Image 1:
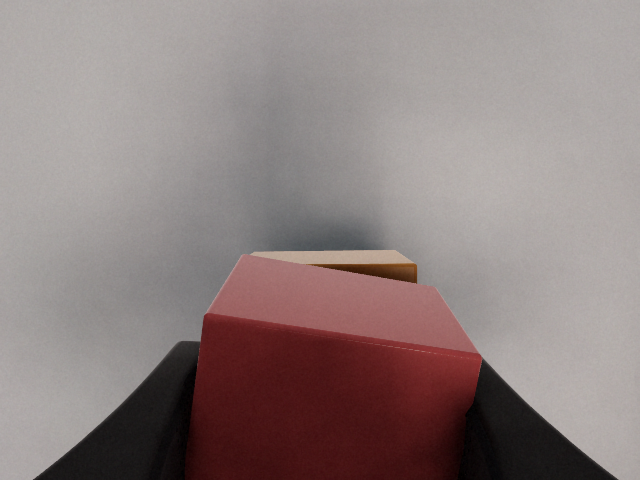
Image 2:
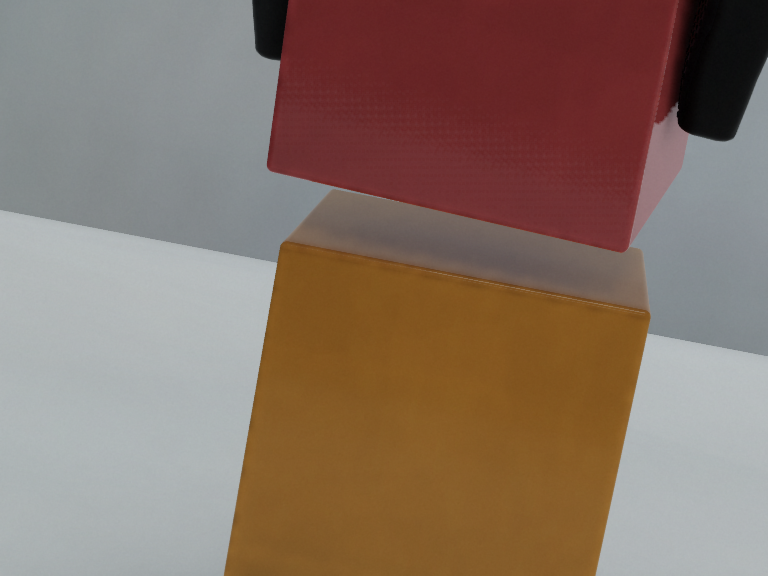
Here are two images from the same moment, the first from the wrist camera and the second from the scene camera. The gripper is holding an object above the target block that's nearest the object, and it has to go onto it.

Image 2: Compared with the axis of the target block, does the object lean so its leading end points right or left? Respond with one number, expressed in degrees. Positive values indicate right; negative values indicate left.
1
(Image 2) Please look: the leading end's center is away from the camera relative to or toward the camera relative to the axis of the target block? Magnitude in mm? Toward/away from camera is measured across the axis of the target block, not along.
away, 0.4 mm
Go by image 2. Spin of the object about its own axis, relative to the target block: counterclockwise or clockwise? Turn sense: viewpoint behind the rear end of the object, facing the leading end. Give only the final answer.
clockwise
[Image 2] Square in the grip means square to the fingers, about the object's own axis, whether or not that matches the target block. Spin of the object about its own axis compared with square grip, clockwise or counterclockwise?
clockwise
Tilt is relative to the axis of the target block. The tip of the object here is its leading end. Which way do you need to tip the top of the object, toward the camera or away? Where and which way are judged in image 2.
away
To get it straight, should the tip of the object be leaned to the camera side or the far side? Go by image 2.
Lean it 7° to the camera side.
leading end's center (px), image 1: (324, 362)
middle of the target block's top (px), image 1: (326, 355)
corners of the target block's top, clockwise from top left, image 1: (232, 263), (419, 262), (418, 444), (235, 445)
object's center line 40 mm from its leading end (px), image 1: (324, 461)
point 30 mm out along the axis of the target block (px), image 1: (328, 395)
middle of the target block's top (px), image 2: (476, 244)
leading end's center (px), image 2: (486, 172)
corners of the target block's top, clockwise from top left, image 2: (327, 186), (646, 247), (654, 313), (278, 240)
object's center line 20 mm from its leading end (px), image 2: (516, 1)
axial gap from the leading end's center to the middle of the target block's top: 8.4 mm
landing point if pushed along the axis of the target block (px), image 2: (472, 243)
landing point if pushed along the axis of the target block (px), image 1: (324, 353)
